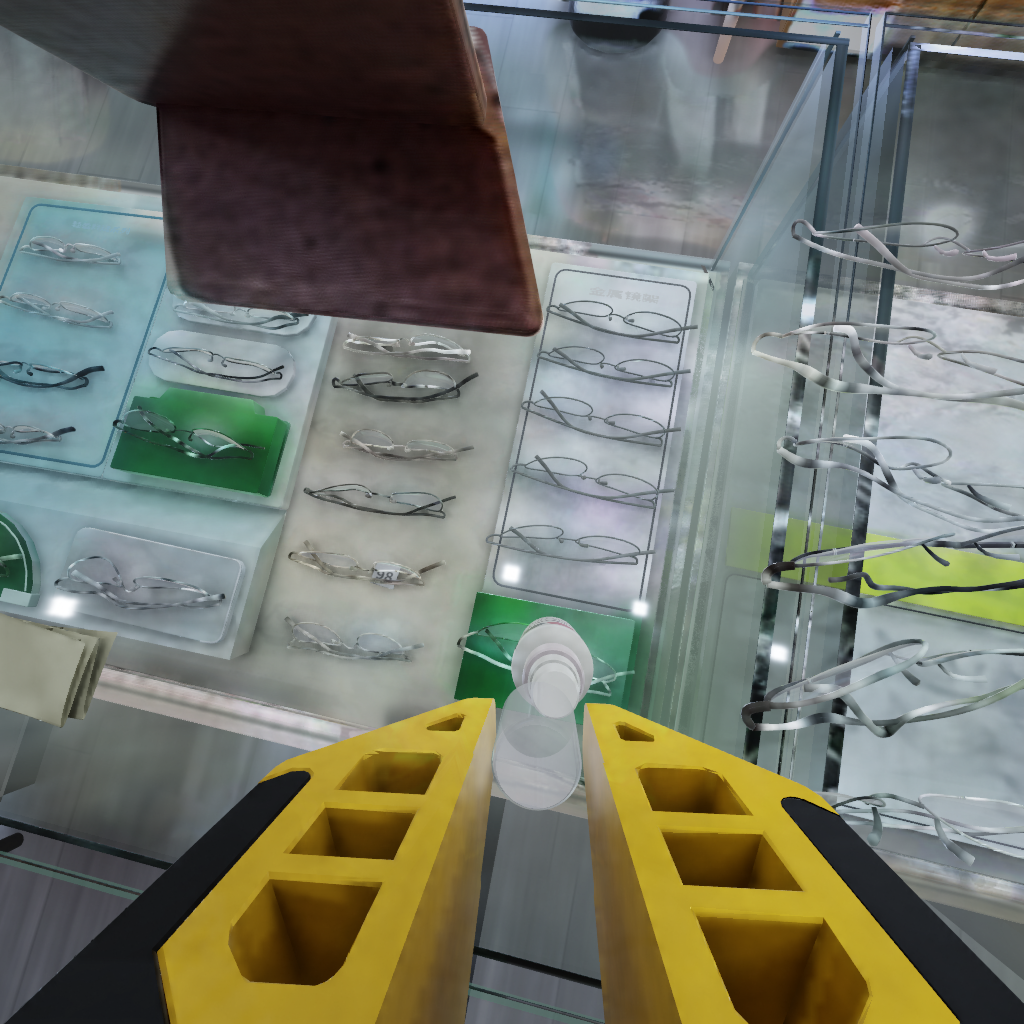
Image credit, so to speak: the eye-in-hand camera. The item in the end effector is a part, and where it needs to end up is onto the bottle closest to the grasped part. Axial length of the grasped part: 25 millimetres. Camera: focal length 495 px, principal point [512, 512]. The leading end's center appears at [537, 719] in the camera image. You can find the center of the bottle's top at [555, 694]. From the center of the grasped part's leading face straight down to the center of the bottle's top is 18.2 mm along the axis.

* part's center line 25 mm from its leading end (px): [536, 766]
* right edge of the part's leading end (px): [574, 720]
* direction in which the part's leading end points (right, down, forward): [0.06, 0.09, 0.99]
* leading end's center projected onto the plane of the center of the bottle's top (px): [538, 701]
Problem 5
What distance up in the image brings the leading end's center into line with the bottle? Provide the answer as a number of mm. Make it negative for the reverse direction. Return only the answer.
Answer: +2
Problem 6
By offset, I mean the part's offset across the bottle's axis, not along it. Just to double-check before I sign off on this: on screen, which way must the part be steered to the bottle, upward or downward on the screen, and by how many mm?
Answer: Upward, 2 mm
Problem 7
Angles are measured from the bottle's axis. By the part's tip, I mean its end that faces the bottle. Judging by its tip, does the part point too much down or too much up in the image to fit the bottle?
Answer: up
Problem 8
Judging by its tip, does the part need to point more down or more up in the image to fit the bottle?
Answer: down
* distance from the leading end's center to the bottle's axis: 5 mm
